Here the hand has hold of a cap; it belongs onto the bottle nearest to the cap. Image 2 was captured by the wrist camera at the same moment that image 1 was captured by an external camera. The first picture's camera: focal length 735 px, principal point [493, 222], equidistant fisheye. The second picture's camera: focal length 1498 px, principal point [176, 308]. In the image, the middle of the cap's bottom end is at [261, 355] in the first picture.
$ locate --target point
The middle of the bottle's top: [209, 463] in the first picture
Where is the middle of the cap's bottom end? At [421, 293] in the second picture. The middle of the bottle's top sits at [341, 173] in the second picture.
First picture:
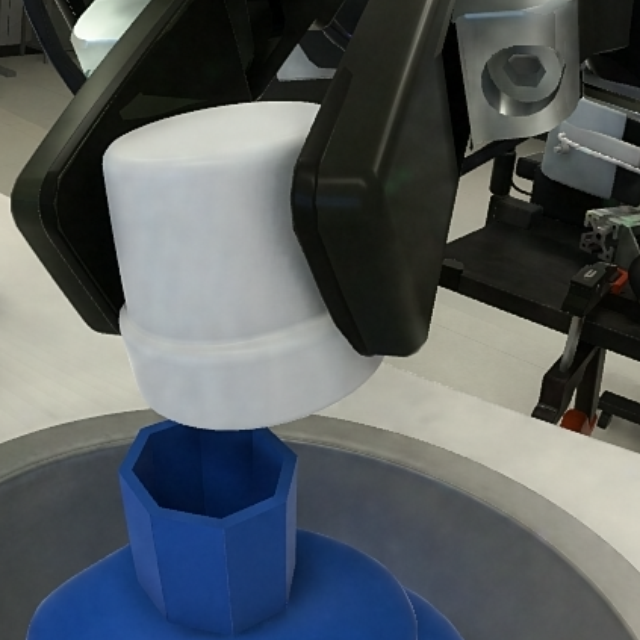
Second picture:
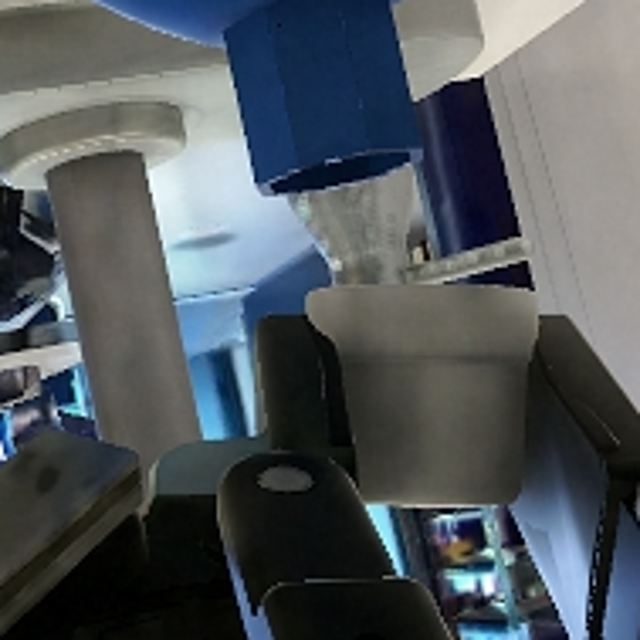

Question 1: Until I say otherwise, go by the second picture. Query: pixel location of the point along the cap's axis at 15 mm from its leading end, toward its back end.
[420, 428]

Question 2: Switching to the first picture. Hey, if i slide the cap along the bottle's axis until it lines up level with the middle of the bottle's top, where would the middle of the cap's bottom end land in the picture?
[258, 471]

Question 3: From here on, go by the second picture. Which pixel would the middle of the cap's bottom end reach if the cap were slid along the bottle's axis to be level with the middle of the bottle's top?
[390, 161]

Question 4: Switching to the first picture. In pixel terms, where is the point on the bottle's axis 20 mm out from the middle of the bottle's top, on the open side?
[206, 303]

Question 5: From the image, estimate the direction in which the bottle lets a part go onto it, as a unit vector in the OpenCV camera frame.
[-0.18, 0.93, 0.33]

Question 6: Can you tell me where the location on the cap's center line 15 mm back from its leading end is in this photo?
[232, 211]

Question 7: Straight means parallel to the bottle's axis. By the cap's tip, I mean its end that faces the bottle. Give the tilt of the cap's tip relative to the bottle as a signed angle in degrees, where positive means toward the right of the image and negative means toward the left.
+12.8°

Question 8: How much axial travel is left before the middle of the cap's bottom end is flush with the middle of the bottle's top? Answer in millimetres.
15 mm
